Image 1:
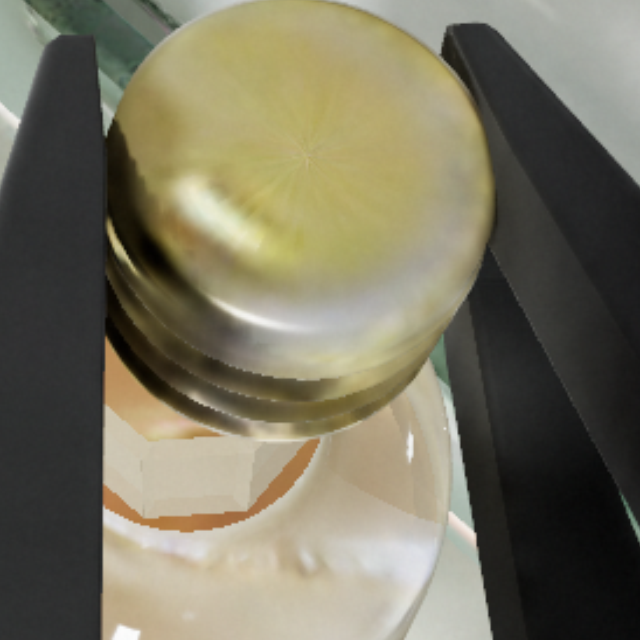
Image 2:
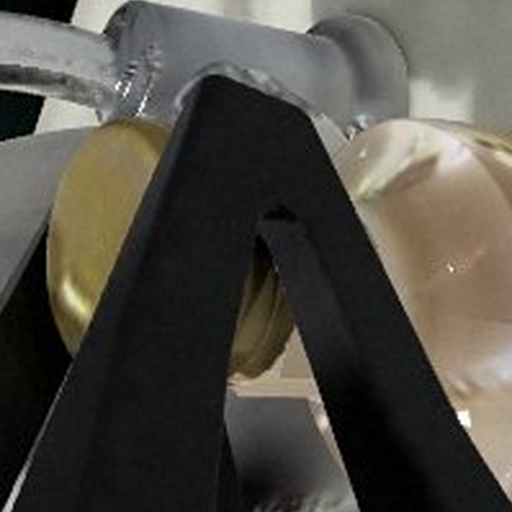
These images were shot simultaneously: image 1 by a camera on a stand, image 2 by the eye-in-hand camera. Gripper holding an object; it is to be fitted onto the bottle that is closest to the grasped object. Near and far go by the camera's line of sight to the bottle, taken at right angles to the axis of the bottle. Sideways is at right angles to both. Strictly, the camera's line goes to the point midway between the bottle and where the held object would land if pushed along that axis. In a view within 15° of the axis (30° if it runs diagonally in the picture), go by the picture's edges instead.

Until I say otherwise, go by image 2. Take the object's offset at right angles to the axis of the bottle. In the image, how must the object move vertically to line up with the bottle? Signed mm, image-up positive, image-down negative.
-4 mm

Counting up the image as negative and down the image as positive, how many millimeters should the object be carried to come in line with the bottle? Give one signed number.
+4 mm

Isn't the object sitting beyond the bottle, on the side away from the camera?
No

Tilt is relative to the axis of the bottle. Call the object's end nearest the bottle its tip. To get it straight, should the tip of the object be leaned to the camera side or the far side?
Lean it 4° to the camera side.

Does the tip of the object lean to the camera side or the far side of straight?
It leans to the far side, by 4°.
